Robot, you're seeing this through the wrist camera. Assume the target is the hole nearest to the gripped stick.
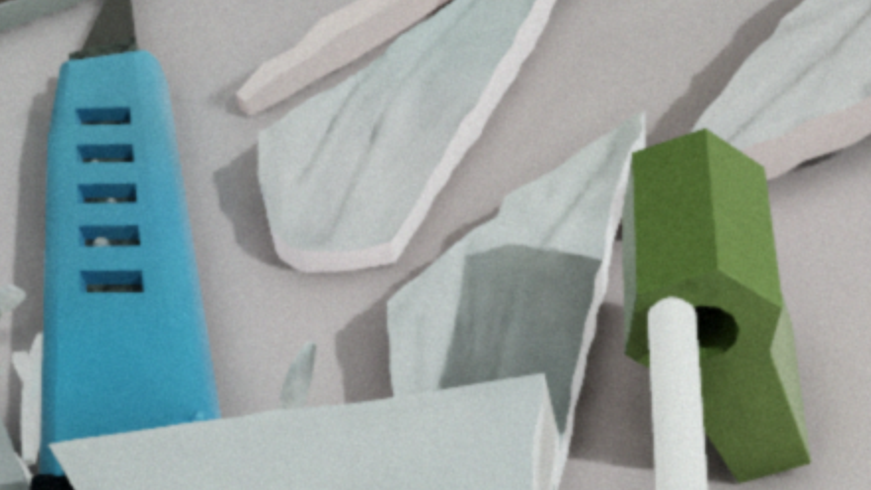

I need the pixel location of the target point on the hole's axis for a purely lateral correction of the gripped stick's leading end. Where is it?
[703, 335]
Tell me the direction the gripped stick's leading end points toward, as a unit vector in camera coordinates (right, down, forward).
[-0.06, -0.84, 0.53]
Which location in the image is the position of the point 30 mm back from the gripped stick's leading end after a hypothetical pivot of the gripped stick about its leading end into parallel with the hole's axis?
[679, 455]
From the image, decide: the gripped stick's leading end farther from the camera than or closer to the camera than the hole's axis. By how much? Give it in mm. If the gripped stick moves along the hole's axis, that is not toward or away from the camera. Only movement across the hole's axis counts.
closer, 6.4 mm
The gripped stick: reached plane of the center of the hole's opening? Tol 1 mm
yes
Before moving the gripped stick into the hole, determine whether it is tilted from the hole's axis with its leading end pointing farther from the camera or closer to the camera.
closer
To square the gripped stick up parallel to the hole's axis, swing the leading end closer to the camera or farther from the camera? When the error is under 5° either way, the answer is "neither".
farther
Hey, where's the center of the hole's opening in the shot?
[703, 332]
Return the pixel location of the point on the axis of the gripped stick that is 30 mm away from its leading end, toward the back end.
[681, 484]
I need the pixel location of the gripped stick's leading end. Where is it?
[671, 305]
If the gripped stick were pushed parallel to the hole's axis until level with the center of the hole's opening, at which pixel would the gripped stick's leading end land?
[671, 302]
